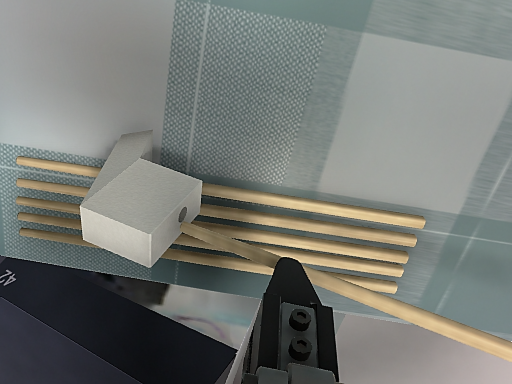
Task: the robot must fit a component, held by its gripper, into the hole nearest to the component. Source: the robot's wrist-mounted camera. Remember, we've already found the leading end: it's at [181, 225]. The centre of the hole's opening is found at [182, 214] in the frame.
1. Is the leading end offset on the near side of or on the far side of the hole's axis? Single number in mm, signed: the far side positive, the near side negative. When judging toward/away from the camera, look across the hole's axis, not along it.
-3
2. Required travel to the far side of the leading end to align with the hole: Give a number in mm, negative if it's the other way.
+3
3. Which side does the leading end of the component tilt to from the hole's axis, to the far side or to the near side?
near side
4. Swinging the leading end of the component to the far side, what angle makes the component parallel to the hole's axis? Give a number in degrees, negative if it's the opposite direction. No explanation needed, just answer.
+4.4
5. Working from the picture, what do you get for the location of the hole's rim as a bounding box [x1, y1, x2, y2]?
[178, 206, 187, 222]
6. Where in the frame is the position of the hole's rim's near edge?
[179, 213]
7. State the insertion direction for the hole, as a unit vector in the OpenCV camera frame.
[-0.91, -0.33, 0.24]
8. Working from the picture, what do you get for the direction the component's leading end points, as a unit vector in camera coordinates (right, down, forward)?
[-0.93, -0.33, 0.17]
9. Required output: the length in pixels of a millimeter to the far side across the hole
1.0
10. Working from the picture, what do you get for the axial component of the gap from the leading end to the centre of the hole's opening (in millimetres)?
2 mm
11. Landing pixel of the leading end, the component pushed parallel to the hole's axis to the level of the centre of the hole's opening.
[176, 223]
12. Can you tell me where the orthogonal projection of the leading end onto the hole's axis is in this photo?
[187, 216]
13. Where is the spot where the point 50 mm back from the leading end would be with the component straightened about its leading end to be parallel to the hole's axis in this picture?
[308, 276]
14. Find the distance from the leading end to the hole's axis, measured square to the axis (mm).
5 mm
